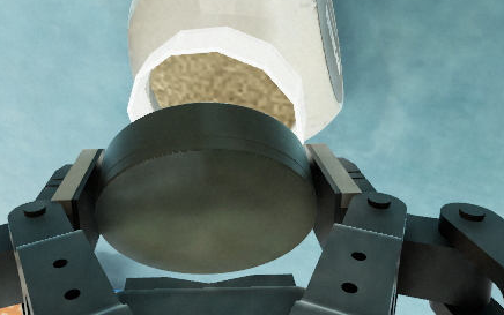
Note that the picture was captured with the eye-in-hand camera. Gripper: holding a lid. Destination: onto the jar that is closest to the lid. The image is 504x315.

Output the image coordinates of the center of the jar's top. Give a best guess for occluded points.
[212, 126]
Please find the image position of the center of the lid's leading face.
[204, 175]
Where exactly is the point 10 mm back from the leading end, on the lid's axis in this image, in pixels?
[205, 202]
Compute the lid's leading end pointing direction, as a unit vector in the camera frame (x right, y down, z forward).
[-0.01, -0.67, 0.74]
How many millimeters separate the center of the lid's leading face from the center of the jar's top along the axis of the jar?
11.3 mm
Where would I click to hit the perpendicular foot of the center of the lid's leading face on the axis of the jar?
[204, 148]
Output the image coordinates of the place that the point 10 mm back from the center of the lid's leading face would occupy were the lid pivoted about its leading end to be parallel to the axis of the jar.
[197, 198]
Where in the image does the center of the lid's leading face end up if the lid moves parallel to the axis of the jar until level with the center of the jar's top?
[212, 152]
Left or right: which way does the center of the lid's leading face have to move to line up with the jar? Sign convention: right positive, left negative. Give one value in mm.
-3.0
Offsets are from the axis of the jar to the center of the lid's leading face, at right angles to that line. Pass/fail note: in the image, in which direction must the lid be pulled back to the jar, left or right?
Left
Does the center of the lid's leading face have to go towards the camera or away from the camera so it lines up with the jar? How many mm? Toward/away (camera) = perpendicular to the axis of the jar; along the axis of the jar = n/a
10.9 mm towards
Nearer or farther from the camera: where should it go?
nearer
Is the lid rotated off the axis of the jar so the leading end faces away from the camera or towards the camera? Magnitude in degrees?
3.7 deg towards
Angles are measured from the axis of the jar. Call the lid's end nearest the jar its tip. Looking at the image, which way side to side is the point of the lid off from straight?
Left
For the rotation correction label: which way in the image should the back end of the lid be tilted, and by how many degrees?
Left, 15.9°
